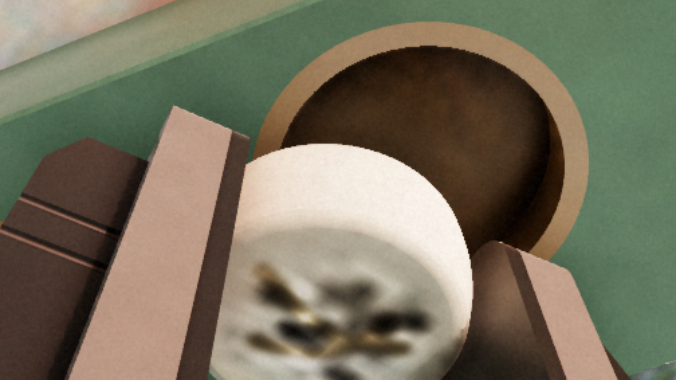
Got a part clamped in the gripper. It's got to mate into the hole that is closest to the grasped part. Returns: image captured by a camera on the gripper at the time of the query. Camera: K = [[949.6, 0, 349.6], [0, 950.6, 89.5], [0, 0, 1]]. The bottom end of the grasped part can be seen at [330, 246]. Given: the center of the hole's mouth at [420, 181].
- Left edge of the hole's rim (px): [277, 200]
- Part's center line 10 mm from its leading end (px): [323, 327]
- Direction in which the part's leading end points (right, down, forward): [0.04, -0.52, 0.85]
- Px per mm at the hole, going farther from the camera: 8.8
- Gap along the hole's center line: 9.3 mm
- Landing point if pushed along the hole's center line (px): [327, 195]

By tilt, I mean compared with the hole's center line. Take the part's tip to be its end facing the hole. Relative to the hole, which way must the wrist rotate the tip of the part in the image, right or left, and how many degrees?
Left, 5.9 degrees

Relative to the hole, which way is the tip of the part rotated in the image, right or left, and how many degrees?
Right, 5.9 degrees

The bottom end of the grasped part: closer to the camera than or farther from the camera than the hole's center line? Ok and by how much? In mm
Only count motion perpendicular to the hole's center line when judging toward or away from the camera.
Farther, 0.1 mm

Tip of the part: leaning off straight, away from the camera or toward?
Toward

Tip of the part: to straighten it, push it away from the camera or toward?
Away
